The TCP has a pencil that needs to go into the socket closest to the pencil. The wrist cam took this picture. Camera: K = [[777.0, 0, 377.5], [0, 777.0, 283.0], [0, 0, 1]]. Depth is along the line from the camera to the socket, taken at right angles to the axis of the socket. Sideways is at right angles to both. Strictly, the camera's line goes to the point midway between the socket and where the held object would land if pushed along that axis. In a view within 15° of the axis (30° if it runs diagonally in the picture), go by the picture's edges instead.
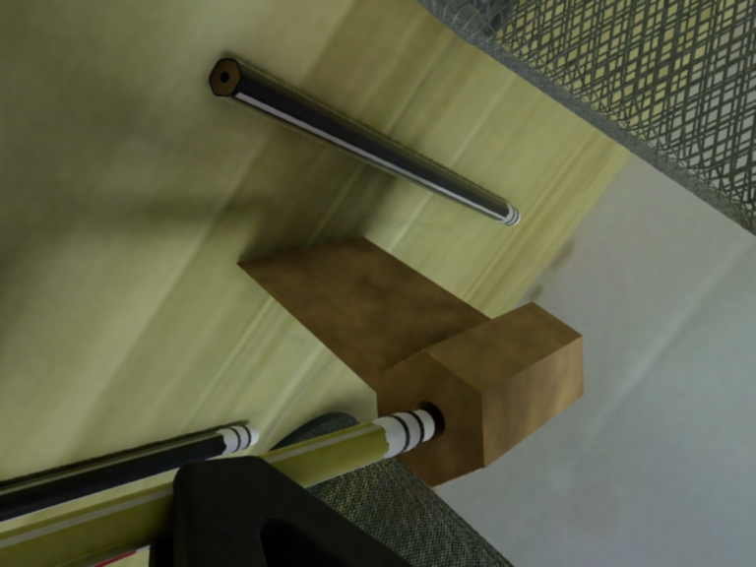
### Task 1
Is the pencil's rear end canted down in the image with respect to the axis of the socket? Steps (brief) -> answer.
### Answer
Leading end at (423, 424)
50 mm back along its center line: (247, 483)
If it were straight, that would be at (254, 522)
The difference has a component of 37.0 px up in the image
At about 6.26 px/mm, that's 37.0 / 6.26 = 5.9 mm
Its rear end leans asin(5.9 / 50) = 7° that way, so its leading end points down in the image
Final answer: no

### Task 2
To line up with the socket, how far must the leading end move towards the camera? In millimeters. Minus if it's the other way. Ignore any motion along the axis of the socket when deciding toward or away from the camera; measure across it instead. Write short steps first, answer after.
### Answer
Leading end at (423, 424), socket at (427, 420)
Gap along the axis ≈ 0.7 mm
Pushed straight in, it lands at (425, 423)
Its miss has a component of 3.9 px away from the camera
Scale that way ≈ 3.65 px/mm
Offset = 3.9 / 3.65 = 1.1 mm
Final answer: +1.1

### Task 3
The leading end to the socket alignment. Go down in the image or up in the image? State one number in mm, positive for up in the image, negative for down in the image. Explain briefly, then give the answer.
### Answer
Leading end at (423, 424), socket at (427, 420)
Gap along the axis ≈ 0.7 mm
Pushed straight in, it lands at (425, 423)
Its miss has a component of 1.5 px down in the image
Scale that way ≈ 4.78 px/mm
Offset = 1.5 / 4.78 = 0.3 mm
Final answer: +0.3
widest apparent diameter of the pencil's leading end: 31 px
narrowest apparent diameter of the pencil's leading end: 24 px
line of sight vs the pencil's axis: 37°
